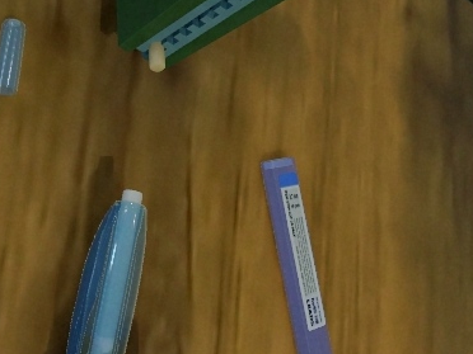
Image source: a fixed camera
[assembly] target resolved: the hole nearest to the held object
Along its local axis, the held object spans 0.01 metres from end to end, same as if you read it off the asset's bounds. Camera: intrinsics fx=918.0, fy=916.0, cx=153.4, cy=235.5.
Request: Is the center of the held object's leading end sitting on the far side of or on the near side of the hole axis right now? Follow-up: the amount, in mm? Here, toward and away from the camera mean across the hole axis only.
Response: Far side, 1.2 mm
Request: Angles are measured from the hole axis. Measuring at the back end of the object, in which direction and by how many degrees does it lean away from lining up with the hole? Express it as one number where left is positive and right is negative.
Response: +12°
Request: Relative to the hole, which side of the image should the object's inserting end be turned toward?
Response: Left
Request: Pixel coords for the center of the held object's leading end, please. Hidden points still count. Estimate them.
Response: (157, 67)
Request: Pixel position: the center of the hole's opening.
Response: (133, 192)
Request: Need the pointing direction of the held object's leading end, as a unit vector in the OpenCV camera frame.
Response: [0.05, 0.90, -0.43]
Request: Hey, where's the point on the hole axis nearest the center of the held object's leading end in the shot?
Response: (157, 65)
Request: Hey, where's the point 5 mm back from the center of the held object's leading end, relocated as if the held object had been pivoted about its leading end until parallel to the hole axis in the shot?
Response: (161, 47)
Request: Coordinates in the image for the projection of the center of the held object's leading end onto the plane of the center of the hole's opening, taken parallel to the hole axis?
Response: (133, 194)
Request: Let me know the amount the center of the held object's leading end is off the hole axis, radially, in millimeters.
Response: 1.2 mm
